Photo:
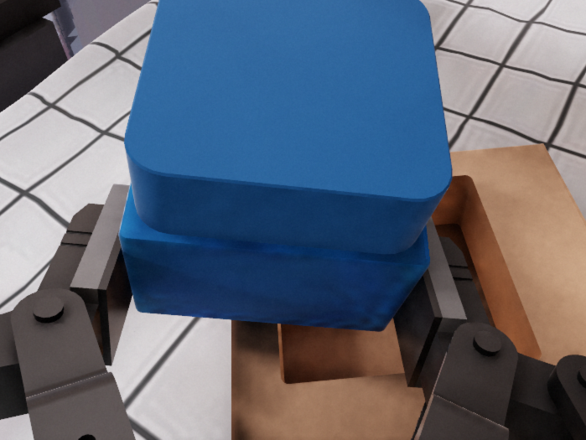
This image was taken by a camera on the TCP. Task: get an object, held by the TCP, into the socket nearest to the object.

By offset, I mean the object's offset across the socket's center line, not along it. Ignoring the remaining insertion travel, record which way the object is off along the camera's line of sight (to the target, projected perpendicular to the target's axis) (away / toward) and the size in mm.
Away, 9 mm
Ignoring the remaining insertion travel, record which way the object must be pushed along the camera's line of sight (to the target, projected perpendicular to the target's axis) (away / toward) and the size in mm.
Toward, 9 mm
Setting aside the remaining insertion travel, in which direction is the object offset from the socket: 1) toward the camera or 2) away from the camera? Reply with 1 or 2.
2
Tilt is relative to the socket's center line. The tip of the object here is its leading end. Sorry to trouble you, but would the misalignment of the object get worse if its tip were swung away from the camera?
Yes
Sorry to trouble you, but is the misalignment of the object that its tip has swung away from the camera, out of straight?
Yes
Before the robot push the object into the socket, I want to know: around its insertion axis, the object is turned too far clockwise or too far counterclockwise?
Too far clockwise
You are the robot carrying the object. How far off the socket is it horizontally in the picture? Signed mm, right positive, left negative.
-33 mm
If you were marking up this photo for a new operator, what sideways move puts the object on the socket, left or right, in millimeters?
Right, 33 mm
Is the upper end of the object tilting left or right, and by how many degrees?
Right, 10.7 degrees
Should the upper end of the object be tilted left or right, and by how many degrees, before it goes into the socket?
Left, 10.7 degrees
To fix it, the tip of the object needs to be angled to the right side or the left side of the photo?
It needs to be angled to the right side.
